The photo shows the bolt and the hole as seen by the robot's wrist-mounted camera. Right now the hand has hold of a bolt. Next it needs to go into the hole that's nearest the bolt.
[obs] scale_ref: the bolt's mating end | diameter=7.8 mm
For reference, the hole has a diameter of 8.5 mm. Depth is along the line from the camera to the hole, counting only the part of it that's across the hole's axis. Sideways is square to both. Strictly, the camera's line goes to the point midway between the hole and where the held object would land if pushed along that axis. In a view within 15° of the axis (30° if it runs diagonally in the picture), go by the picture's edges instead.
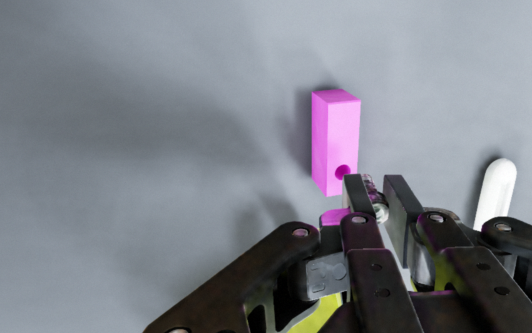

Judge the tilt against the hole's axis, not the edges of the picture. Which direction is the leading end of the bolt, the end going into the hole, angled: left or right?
right

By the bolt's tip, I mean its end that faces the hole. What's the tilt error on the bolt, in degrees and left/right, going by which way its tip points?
15° right

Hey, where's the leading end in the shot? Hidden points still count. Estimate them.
(364, 181)

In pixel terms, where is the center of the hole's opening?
(342, 172)

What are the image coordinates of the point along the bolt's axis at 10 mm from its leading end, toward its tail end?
(368, 193)

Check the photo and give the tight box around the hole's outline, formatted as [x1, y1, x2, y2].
[334, 164, 350, 180]

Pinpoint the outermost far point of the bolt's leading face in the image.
(368, 186)

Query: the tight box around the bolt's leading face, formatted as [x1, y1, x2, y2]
[355, 173, 372, 188]

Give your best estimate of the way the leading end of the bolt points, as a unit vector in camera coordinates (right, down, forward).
[-0.06, -0.52, 0.85]

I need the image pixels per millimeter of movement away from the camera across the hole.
1.7

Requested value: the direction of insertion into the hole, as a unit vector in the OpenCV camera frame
[-0.30, -0.40, 0.87]

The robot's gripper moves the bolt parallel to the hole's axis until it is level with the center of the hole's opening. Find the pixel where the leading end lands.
(347, 164)
